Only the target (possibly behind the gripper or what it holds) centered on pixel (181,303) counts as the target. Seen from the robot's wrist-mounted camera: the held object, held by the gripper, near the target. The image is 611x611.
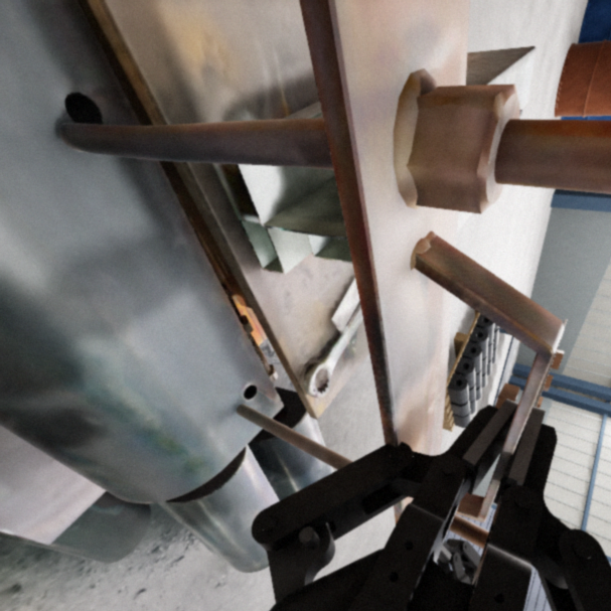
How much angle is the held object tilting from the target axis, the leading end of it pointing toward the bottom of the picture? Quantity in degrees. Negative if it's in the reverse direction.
-1
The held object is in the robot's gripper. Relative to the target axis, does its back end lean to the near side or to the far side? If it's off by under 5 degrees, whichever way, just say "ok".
ok
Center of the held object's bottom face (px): (181, 315)
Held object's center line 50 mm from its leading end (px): (232, 335)
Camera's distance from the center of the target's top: 26.4 cm
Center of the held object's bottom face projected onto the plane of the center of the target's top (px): (178, 314)
